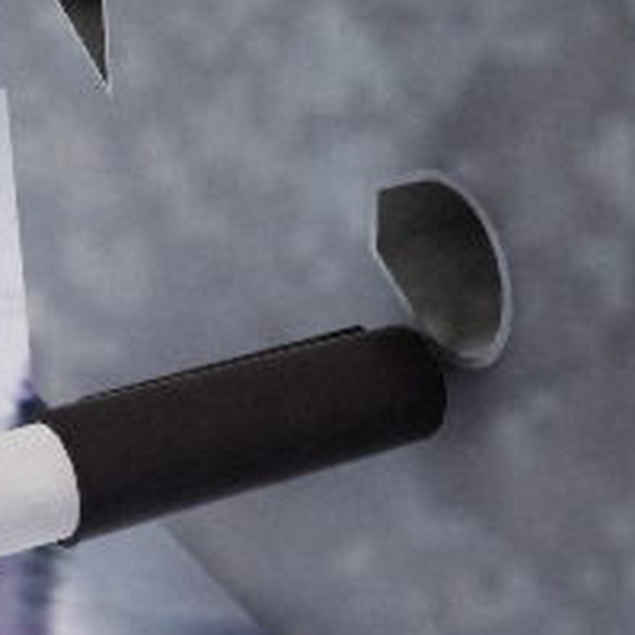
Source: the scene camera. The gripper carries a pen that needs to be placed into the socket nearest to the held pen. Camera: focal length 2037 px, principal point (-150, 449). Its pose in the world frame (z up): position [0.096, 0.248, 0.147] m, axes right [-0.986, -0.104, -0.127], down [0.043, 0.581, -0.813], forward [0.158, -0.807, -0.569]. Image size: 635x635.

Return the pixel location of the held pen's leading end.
(408, 374)

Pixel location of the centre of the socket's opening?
(437, 262)

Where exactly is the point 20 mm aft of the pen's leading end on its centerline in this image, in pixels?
(200, 431)

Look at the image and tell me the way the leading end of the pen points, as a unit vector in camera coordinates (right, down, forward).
[0.92, -0.24, 0.31]

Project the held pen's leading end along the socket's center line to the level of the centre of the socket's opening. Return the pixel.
(429, 367)

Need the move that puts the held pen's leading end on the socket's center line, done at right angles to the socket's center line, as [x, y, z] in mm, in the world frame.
[-0.2, 0.5, 10.4]

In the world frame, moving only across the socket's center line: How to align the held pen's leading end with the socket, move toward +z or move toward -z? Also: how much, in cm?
1.04 cm +z

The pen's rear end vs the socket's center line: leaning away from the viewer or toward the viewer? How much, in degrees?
4° toward

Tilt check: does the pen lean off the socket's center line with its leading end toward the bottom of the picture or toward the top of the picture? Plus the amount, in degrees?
4° down

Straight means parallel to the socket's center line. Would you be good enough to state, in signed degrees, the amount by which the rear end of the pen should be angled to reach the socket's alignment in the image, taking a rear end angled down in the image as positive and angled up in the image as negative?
+4°

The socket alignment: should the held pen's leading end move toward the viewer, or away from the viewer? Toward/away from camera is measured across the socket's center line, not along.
toward

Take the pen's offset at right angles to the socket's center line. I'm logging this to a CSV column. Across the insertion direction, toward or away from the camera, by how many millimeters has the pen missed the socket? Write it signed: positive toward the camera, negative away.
-6.8

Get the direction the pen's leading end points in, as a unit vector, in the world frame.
[-0.87, -0.48, -0.10]
